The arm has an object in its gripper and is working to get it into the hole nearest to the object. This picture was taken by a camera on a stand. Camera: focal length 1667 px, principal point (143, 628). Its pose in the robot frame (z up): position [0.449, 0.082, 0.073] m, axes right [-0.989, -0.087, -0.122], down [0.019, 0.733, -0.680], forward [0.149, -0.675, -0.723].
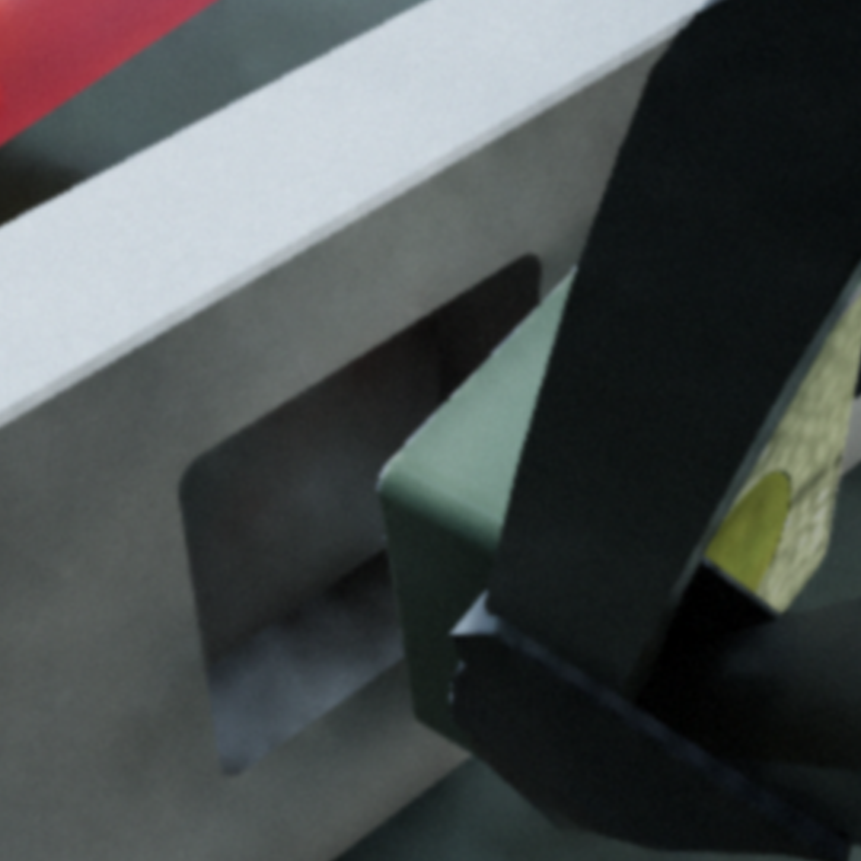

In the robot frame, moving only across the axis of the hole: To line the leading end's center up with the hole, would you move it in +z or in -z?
-z

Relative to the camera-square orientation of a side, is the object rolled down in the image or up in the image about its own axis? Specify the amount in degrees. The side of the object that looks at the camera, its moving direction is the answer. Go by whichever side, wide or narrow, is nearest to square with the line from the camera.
34° up

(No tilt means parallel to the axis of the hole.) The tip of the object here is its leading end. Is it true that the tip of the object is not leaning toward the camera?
No

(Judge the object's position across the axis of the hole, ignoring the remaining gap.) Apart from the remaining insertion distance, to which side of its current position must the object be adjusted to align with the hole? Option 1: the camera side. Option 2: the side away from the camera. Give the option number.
1

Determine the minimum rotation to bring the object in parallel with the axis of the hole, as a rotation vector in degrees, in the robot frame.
[1, 1, -8]

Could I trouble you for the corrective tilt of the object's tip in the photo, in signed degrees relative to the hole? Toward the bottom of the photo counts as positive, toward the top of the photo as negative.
-6°

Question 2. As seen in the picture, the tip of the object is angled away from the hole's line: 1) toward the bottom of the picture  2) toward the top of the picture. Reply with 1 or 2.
1

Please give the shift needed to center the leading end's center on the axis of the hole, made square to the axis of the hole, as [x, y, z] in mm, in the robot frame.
[9.7, 9.0, -1.4]

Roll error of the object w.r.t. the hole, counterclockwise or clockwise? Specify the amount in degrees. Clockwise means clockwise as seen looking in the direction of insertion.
8° counterclockwise

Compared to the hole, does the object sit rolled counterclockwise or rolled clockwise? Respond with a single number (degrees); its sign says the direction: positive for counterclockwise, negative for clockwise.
8

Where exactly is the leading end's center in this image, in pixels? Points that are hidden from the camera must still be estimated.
(523, 472)

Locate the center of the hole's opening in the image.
(375, 527)

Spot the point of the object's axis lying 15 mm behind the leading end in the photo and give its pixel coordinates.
(671, 544)

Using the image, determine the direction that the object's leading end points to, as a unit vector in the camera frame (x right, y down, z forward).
[-0.72, -0.46, 0.53]

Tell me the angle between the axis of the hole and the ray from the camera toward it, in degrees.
57

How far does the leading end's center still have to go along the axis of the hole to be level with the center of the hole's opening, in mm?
5.3 mm

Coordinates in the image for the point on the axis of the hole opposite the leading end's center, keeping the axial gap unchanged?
(416, 556)

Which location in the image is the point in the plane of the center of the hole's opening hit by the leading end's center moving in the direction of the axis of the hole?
(480, 445)
